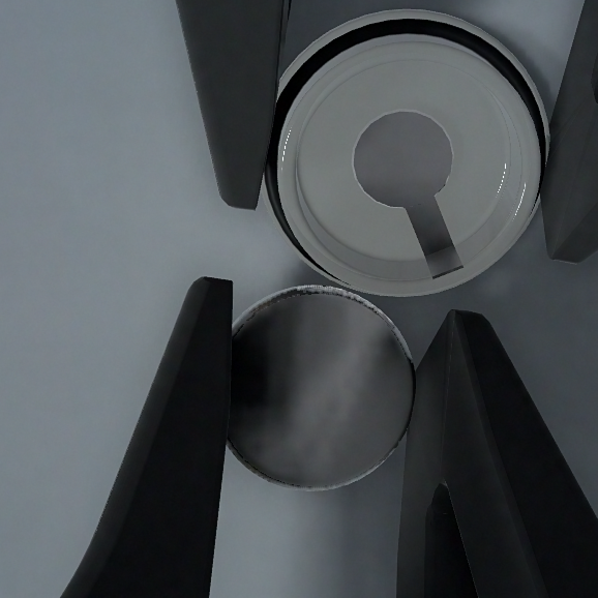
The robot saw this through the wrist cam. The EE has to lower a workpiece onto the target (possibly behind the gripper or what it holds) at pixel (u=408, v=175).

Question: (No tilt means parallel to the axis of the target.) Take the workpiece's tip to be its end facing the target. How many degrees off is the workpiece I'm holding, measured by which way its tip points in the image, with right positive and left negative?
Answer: -9°

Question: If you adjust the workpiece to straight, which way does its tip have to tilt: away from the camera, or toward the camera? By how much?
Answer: Toward the camera, 12 degrees

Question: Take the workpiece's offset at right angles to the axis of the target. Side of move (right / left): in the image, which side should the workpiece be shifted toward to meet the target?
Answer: Right

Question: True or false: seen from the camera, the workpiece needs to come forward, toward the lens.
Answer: True

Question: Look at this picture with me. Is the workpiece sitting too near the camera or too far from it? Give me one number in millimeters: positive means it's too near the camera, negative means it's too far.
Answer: -18.2 mm
